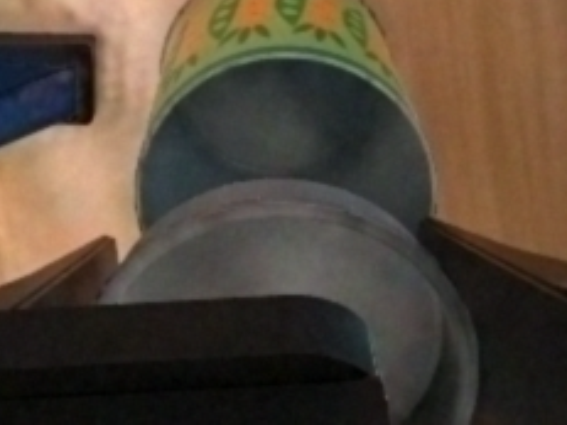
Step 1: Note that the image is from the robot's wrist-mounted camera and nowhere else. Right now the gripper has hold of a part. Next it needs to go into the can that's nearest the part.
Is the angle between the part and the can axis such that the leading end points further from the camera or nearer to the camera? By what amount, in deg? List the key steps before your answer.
If it were straight, the part would be seen about 44° from end-on
It's seen about 46° from end-on
Its rear end leans 46 - 44 = 2° further from the camera, so its leading end points nearer to the camera
So: 2° nearer
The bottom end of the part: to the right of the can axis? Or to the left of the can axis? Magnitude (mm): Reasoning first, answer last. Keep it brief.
Leading end at [275, 328], can at [285, 195]
Gap along the axis ≈ 25.0 mm
Pushed straight in, it lands at [271, 227]
Its miss has a component of 16.5 px to the left
Scale that way ≈ 4.77 px/mm
Offset = 16.5 / 4.77 = 3.5 mm
So: 3.5 mm left
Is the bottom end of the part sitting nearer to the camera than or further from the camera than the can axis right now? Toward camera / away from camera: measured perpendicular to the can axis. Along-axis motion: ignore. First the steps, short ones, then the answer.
Leading end at [275, 328], can at [285, 195]
Gap along the axis ≈ 25.0 mm
Pushed straight in, it lands at [271, 227]
Its miss has a component of 31.1 px further from the camera
Scale that way ≈ 4.36 px/mm
Offset = 31.1 / 4.36 = 7.1 mm
So: further
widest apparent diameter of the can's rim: 291 px
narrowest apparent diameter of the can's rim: 263 px
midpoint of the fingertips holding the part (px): [263, 245]
